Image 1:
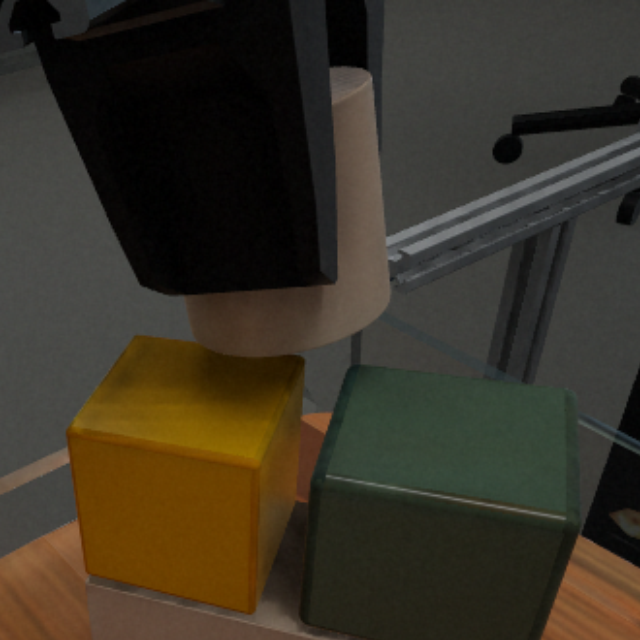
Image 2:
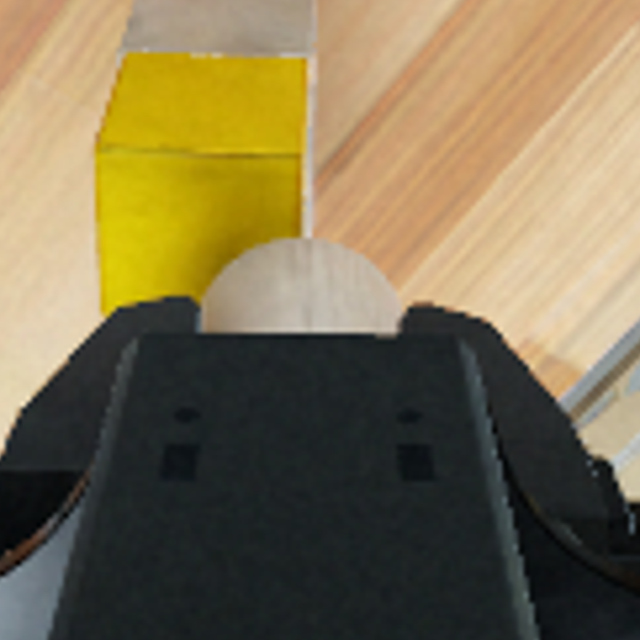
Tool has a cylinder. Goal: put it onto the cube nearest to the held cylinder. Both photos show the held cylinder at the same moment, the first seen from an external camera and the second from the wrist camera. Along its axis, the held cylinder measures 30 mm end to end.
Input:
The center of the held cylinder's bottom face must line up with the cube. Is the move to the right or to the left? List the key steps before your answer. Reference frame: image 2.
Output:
Leading end at (301, 334), cube at (198, 240)
Gap along the axis ≈ 6.4 mm
Pushed straight on, it lands at (302, 306)
Its miss has a component of 109.6 px to the right
Scale that way ≈ 7.24 px/mm
Offset = 109.6 / 7.24 = 15.1 mm
=> left

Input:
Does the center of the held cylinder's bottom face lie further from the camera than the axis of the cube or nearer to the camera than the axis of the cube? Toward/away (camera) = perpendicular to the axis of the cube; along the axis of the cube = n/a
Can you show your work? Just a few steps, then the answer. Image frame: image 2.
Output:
Image 2: leading end at (301, 334), cube at (198, 240)
Image 1: leading end at (287, 311), cube at (188, 388)
Let g be the gap along the axis, d the offset away from image 2's camera, and s the offset to the right in image 2
s ≈ 15.1 mm
In image 2 it looks 10.6 mm out along the axis: 0.55 g + 0.83 d - 0.06 s = 10.6
In image 1 it looks 10.9 mm out along the axis: 0.84 g - 0.21 d + 0.5 s = 10.9
Solving: g = 6.4 mm, d = 9.6 mm
=> further

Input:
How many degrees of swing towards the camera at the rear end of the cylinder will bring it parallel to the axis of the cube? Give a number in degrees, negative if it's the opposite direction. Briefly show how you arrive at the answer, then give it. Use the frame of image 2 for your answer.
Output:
If it were straight, the cylinder would be seen about 37° from end-on
It's seen about 26° from end-on
Its rear end leans 37 - 26 = 11° nearer to the camera, so its leading end points further from the camera
=> -11
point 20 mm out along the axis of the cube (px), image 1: (185, 260)
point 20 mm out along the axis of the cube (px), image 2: (184, 329)
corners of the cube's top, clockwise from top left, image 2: (90, 147), (304, 154), (299, 326), (98, 321)
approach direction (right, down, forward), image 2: [-0.02, -0.43, 0.90]
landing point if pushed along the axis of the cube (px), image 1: (285, 348)

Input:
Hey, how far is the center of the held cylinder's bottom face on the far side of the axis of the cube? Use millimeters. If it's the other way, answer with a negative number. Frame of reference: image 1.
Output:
+11.1

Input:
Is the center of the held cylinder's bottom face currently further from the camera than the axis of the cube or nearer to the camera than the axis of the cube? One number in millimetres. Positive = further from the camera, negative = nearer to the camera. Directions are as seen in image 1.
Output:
+11.1
